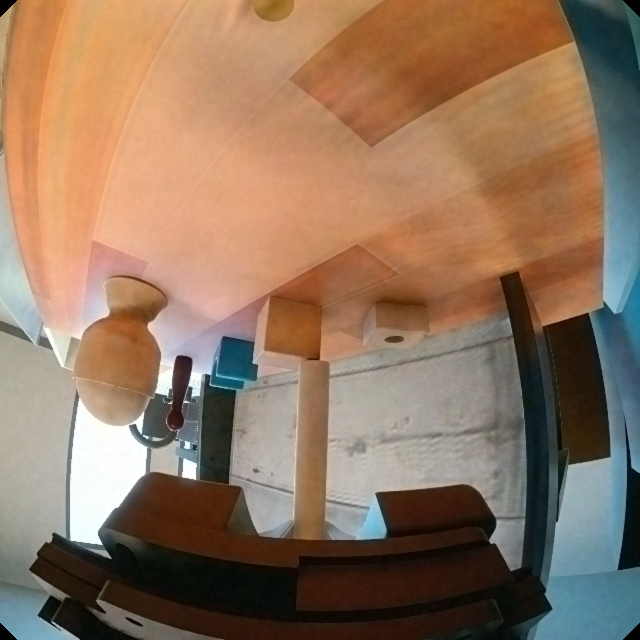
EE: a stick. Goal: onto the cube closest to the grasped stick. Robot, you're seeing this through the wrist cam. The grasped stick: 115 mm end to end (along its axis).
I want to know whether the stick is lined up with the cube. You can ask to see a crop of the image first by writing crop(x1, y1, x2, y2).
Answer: crop(210, 280, 430, 500)
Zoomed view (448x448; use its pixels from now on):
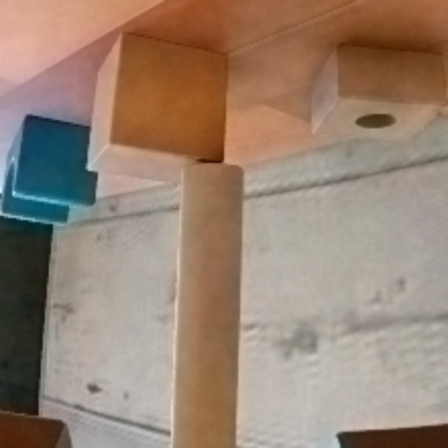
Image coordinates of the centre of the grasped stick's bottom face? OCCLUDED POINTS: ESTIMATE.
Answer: [213, 168]
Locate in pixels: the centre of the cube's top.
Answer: [151, 167]
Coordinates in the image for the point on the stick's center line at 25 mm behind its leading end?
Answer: [210, 269]
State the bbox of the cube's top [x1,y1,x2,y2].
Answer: [85, 143, 225, 186]
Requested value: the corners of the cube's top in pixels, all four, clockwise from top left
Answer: [108, 143], [225, 162], [186, 186], [85, 170]
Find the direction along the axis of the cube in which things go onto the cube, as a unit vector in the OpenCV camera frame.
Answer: [0.04, -0.92, 0.40]
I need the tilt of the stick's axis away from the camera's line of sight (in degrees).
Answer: 78.5
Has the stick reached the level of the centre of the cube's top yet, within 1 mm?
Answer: Yes
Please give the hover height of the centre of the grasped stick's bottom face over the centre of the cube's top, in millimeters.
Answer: 0.9
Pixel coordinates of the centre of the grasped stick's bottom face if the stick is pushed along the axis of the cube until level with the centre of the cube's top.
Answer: [213, 165]
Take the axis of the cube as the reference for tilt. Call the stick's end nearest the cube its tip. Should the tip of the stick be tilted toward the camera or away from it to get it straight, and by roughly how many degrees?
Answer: Away from the camera, 3.6°
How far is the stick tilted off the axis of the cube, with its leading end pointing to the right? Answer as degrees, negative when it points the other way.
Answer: -1.3
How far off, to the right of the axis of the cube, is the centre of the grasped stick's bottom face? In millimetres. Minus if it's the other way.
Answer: 15.6
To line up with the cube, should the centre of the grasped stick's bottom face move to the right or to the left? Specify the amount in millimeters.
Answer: 15.6 mm left
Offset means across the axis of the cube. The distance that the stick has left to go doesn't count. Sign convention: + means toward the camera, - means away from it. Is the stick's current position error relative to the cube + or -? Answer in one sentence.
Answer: The error is +.
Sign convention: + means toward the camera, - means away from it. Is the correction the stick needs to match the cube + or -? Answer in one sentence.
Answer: The correction is -.
